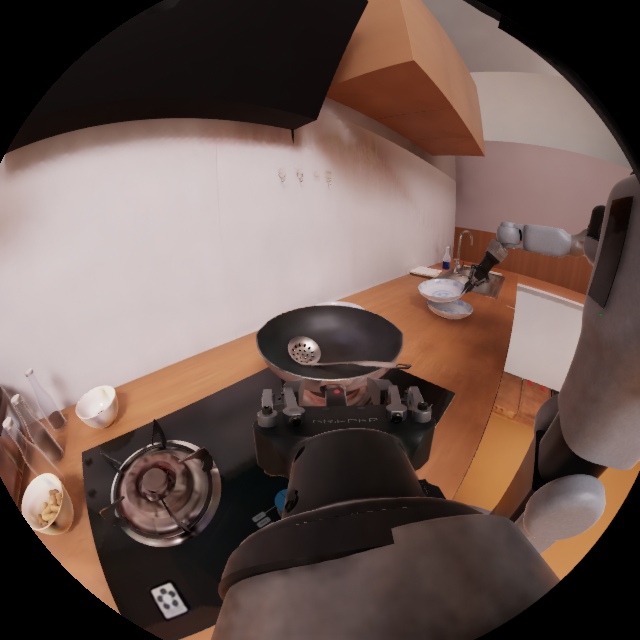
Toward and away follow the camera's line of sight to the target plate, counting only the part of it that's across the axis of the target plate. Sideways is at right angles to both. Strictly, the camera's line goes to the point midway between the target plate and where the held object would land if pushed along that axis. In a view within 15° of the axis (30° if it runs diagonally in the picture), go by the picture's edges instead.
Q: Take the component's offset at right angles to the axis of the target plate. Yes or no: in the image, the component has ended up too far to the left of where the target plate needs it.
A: Yes

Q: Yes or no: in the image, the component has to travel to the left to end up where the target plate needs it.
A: No

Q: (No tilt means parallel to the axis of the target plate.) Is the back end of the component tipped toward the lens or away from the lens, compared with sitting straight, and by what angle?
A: Toward the lens, 7.4°

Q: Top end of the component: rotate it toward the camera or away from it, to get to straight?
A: Away

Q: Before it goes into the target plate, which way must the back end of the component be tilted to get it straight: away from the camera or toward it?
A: The back end must be tilted 7.4° away from the camera.

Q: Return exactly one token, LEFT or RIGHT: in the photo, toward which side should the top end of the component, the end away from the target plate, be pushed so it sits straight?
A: RIGHT

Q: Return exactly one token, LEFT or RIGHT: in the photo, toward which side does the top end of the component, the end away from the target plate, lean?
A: LEFT
